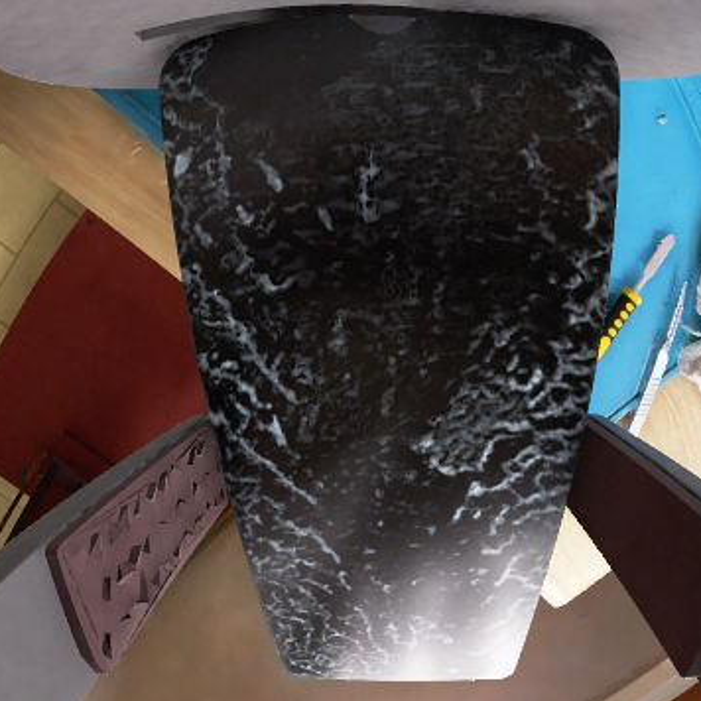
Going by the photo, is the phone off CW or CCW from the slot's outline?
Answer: It's off 13° CCW.
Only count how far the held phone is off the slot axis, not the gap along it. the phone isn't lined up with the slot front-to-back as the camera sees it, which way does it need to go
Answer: back, away from the camera
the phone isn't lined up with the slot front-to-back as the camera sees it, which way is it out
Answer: forward, toward the camera
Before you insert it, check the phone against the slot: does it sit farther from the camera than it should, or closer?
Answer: Closer
